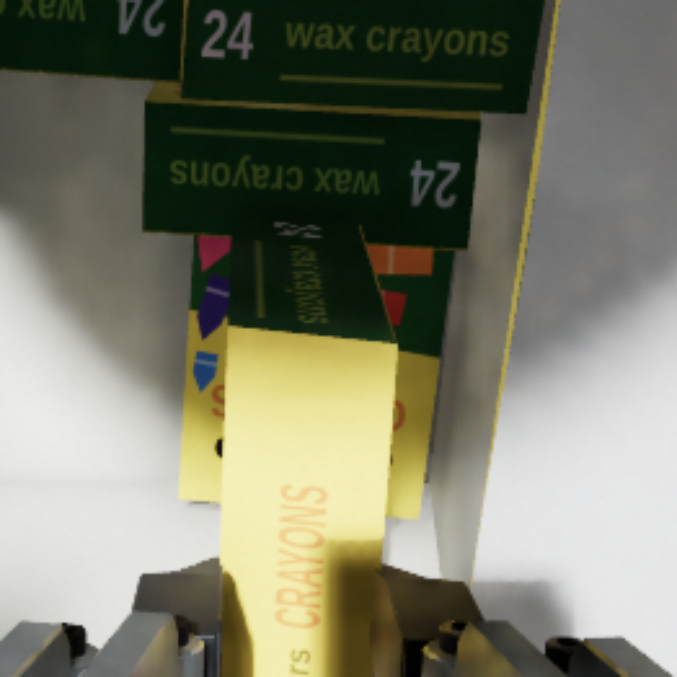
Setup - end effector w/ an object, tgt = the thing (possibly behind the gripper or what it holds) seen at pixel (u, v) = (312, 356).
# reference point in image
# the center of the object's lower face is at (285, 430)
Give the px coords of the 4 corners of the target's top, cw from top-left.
(196, 177), (463, 200), (418, 519), (175, 497)
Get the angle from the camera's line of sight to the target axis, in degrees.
25 degrees
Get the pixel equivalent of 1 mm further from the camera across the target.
3.4
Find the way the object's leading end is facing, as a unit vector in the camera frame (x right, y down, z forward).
[0.05, -0.28, 0.96]
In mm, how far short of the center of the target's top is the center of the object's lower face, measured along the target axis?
69 mm
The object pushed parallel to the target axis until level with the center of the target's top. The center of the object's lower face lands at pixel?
(288, 307)
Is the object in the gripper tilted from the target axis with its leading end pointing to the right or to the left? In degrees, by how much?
Right, 1 degree
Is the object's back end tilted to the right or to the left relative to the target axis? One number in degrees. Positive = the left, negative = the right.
1
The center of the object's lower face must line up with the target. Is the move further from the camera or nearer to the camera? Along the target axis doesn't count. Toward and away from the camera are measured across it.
Further
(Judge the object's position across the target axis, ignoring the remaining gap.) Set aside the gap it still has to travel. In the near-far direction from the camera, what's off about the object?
It's too near the camera.
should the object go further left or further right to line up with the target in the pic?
further right
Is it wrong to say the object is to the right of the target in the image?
Yes
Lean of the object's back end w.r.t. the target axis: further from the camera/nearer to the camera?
Nearer
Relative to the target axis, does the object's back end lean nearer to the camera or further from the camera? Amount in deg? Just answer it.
Nearer, 3 degrees
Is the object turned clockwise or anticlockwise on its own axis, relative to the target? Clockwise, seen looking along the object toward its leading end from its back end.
Anticlockwise
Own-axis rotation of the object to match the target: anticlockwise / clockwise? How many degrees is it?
Clockwise, 2 degrees
